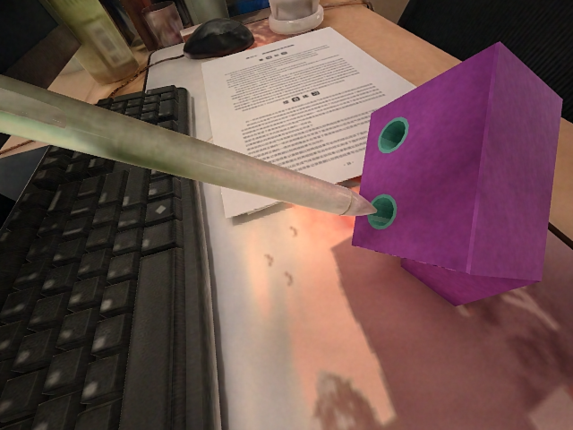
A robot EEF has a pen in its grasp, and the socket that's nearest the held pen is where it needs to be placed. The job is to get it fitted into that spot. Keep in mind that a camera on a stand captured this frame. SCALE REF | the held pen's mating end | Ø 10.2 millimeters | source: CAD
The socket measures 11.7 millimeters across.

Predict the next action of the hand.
Swing the pen's back end 2.3° toward the bottom of the picture and 3.6° further from the camera, pivoting on its leading end. Then guide it straight in.
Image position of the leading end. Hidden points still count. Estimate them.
(375, 211)
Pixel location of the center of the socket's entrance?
(380, 211)
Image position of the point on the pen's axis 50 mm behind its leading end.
(256, 177)
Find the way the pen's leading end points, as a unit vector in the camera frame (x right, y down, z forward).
[0.88, 0.19, 0.44]
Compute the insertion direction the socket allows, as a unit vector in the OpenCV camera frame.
[0.91, 0.16, 0.38]
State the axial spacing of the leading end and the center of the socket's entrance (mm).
2.6 mm
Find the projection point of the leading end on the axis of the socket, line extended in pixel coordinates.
(375, 210)
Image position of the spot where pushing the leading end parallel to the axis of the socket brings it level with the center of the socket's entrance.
(380, 212)
